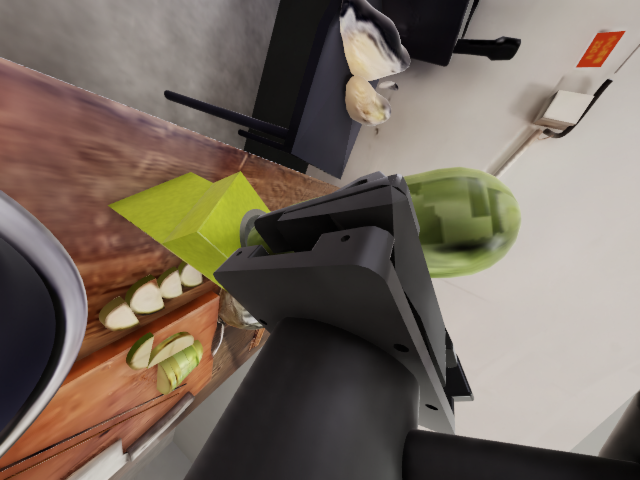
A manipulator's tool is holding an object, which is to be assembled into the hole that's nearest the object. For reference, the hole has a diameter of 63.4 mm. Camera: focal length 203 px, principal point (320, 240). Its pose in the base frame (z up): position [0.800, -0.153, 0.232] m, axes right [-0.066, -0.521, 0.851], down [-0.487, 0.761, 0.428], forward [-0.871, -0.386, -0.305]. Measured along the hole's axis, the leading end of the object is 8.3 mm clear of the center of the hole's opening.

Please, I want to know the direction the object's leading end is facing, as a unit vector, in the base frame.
[-0.50, 0.27, -0.83]

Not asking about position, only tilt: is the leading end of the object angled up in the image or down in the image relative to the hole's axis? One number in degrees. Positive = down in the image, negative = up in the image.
-5

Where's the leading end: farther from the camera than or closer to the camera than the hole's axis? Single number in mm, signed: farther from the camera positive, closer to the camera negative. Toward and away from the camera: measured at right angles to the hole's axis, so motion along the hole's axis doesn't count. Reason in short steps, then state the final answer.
Leading end at (265, 244), hole at (265, 243)
Gap along the axis ≈ 8.3 mm
Pushed straight in, it lands at (258, 246)
Its miss has a component of 7.3 px closer to the camera
Scale that way ≈ 0.56 px/mm
Offset = 7.3 / 0.56 = 13.0 mm
Final answer: -13.0

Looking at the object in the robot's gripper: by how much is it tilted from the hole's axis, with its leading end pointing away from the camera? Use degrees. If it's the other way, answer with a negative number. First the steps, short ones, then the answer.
If it were straight, the object would be seen about 56° from end-on
It's seen about 39° from end-on
Its rear end leans 56 - 39 = 17° closer to the camera, so its leading end points farther from the camera
Final answer: 17

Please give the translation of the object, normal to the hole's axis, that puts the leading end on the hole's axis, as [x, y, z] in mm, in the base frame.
[-9.2, -9.0, -2.1]

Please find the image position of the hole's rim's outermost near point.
(246, 248)

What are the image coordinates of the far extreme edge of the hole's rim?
(279, 239)

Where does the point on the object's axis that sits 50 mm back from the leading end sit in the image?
(303, 240)

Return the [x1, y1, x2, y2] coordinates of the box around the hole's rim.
[244, 214, 281, 272]

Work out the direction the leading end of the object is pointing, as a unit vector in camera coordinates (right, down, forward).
[-0.81, 0.09, 0.58]

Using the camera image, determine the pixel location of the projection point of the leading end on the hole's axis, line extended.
(271, 241)
